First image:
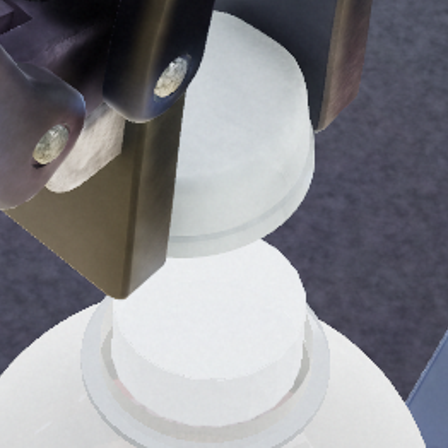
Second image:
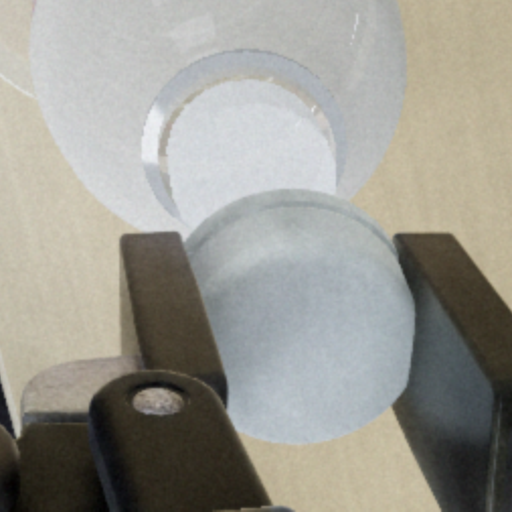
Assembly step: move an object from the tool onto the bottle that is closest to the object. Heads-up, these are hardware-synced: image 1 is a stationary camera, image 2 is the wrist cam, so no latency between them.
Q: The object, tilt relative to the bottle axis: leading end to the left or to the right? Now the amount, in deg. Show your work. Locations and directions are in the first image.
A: Leading end at [187, 162]
10 mm back along its center line: [183, 101]
If it were straight, that would be at [191, 104]
The difference has a component of 8.0 px to the left
At about 9.17 px/mm, that's 8.0 / 9.17 = 0.9 mm
Its rear end leans asin(0.9 / 10) = 5° that way, so its leading end points to the right
Final answer: right, 5°

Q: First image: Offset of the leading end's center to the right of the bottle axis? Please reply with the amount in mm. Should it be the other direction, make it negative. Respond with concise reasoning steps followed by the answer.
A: Leading end at [187, 162], bottle at [209, 300]
Gap along the axis ≈ 22.6 mm
Pushed straight on, it lands at [180, 287]
Its miss has a component of 30.3 px to the left
Scale that way ≈ 8.71 px/mm
Offset = 30.3 / 8.71 = 3.5 mm
Final answer: -3.5

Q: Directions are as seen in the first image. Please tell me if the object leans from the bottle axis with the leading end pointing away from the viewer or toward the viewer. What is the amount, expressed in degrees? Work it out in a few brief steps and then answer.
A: If it were straight, the object would be seen about 39° from end-on
It's seen about 42° from end-on
Its rear end leans 42 - 39 = 3° away from the viewer, so its leading end points toward the viewer
Final answer: toward, 3°

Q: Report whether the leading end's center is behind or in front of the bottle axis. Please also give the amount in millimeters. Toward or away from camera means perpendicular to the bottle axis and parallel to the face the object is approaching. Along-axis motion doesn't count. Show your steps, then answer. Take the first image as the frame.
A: The first image: leading end at [187, 162], bottle at [209, 300]
The second image: leading end at [284, 291], bottle at [253, 181]
Let g be the gap along the axis, d the offset away from the first image's camera, and s the offset to the right in the first image
s ≈ -3.5 mm
In the first image it looks 15.1 mm out along the axis: 0.61 g + 0.79 d = 15.1
In the second image it looks -0.3 mm across the axis (right is positive): -0.93 d - 0.37 s = -0.3
Solving: g = 22.5 mm, d = 1.7 mm
Final answer: behind, 1.7 mm
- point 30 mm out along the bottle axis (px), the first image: [221, 133]
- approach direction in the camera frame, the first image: [-0.01, 0.67, 0.74]
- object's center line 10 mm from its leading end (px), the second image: [300, 342]
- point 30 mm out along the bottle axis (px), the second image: [287, 293]
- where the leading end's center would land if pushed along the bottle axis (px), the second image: [259, 207]
